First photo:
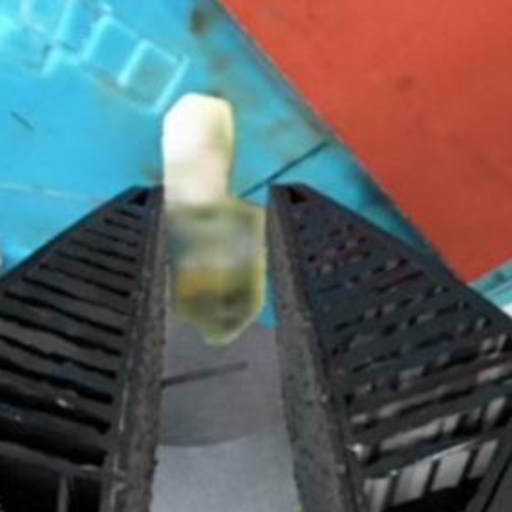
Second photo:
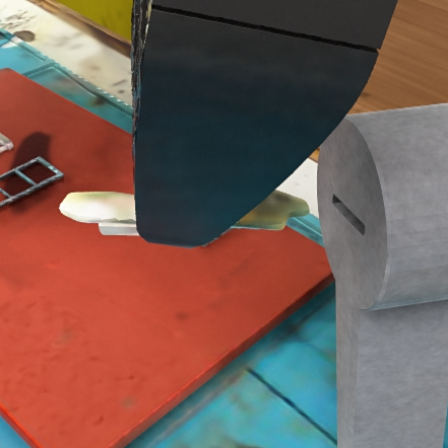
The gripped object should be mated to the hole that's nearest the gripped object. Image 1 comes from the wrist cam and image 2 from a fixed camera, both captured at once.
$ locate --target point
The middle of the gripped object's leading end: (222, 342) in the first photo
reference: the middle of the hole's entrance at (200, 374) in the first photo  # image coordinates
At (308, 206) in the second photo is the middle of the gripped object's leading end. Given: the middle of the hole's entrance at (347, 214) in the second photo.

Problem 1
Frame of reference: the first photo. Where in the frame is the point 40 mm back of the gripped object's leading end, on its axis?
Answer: (188, 129)
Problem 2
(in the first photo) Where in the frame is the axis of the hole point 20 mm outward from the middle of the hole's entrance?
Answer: (184, 273)
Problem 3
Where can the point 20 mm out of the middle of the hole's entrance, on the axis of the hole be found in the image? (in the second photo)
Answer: (240, 228)
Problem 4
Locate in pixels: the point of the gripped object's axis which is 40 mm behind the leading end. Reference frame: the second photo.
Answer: (91, 213)
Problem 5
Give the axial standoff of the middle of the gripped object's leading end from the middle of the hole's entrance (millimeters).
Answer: 6.0 mm
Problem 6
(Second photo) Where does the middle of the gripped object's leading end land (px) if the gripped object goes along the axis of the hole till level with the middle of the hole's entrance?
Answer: (339, 202)
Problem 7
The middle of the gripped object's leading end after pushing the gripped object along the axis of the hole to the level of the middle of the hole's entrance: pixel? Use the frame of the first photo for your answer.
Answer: (226, 371)
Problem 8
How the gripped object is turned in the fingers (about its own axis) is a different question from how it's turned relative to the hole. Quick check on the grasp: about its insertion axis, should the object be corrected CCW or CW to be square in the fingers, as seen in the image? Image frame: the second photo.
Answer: CW
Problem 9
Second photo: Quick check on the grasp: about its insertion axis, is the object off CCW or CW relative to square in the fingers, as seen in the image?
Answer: CCW
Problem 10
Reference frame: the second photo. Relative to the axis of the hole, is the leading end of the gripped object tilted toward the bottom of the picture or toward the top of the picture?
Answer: Down
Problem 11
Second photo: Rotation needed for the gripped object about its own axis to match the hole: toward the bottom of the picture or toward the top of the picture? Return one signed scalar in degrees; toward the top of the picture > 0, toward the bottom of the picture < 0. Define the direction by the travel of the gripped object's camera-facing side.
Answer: +7.8
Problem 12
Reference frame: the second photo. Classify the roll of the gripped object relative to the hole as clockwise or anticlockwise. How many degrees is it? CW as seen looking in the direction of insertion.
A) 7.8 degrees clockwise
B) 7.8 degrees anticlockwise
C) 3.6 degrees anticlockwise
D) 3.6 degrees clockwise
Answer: A
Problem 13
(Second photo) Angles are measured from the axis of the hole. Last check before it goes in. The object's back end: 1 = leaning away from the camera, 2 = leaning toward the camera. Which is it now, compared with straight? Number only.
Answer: 2
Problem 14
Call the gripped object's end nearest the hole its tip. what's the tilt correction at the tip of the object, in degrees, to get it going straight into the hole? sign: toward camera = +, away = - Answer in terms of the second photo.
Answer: +3.9°
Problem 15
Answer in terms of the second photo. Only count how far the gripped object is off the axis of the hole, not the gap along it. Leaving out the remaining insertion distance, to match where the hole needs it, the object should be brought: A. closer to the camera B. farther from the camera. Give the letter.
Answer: A
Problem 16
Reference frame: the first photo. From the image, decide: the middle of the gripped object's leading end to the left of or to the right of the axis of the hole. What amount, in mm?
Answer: Right, 4.4 mm
